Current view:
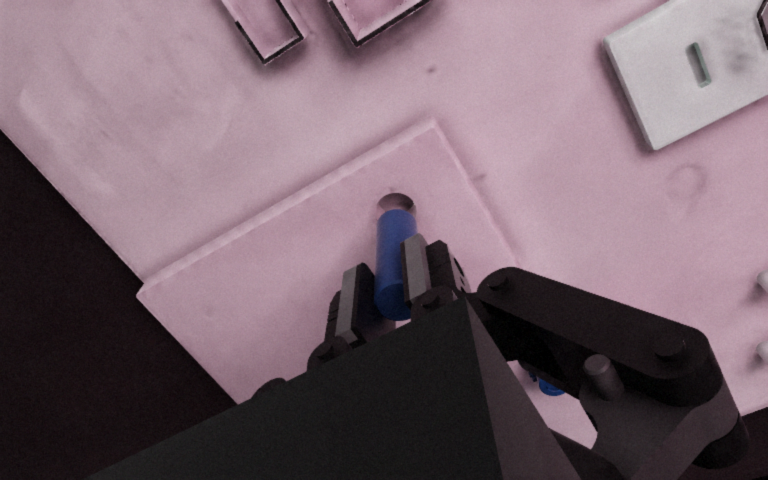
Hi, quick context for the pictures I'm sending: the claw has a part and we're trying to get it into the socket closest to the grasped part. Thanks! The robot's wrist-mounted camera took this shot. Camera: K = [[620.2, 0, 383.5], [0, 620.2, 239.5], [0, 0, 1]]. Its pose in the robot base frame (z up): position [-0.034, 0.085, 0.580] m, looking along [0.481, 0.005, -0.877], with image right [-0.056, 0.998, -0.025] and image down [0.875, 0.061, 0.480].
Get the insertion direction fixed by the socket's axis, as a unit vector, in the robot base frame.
[0.00, 0.00, -1.00]
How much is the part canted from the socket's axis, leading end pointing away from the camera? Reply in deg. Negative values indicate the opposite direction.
-0.8
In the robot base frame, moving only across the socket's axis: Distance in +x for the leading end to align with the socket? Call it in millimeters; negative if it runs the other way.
2
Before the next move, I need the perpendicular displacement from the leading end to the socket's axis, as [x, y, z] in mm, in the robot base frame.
[1.8, -0.3, 0.0]
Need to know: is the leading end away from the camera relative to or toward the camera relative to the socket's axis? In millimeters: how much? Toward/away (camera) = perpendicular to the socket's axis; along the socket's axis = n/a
Toward, 2 mm
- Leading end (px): (396, 226)
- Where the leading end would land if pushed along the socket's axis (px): (396, 207)
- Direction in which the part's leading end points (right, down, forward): [0.00, -0.49, 0.87]
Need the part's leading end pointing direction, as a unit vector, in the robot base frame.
[-0.01, -0.02, -1.00]
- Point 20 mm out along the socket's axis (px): (395, 235)
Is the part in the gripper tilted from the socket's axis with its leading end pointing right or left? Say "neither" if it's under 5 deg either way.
neither
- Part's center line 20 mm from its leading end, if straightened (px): (396, 253)
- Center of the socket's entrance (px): (395, 211)
